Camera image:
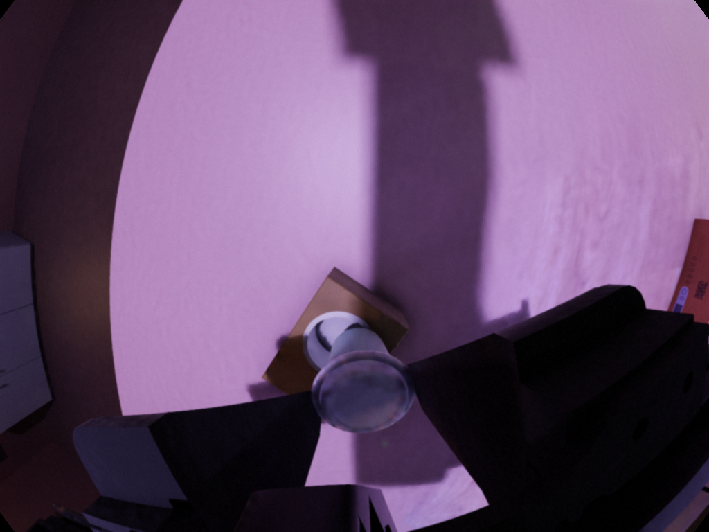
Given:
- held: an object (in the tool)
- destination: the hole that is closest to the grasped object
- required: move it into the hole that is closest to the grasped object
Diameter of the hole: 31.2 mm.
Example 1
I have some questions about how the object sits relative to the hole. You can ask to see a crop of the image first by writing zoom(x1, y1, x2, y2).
zoom(270, 290, 440, 460)
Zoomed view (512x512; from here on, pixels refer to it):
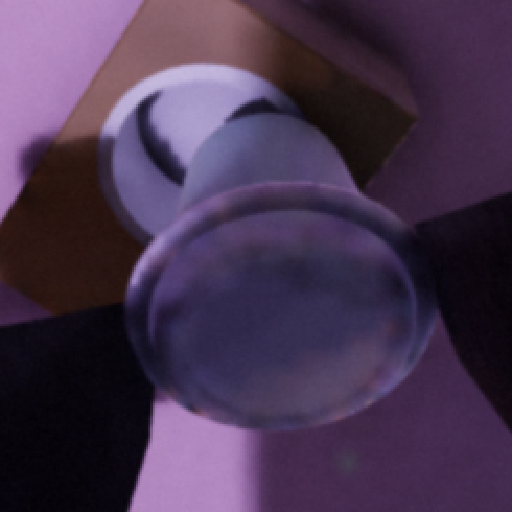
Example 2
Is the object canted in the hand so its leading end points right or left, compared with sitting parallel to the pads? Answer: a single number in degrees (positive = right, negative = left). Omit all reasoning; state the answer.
0
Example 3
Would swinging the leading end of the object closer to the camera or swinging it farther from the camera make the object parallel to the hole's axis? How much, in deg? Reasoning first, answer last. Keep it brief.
Leading end at (264, 179)
30 mm back along its center line: (279, 289)
If it were straight, that would be at (253, 277)
The difference has a component of 8.3 px farther from the camera
At about 6.54 px/mm, that's 8.3 / 6.54 = 1.3 mm
Its back end leans asin(1.3 / 30) = 2° that way, so its leading end points closer to the camera
Answer: farther, 2°
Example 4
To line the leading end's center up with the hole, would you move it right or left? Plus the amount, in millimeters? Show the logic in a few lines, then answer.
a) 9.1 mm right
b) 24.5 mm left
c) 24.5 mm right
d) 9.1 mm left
Leading end at (264, 179), hole at (208, 170)
Gap along the axis ≈ 1.5 mm
Pushed straight in, it lands at (265, 175)
Its miss has a component of 57.0 px right
Scale that way ≈ 6.29 px/mm
Offset = 57.0 / 6.29 = 9.1 mm
Answer: d
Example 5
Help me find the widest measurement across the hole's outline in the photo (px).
195 px
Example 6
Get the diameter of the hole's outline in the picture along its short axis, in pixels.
173 px
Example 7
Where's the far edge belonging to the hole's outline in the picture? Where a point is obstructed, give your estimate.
(194, 253)
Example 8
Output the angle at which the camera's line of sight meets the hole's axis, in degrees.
25°
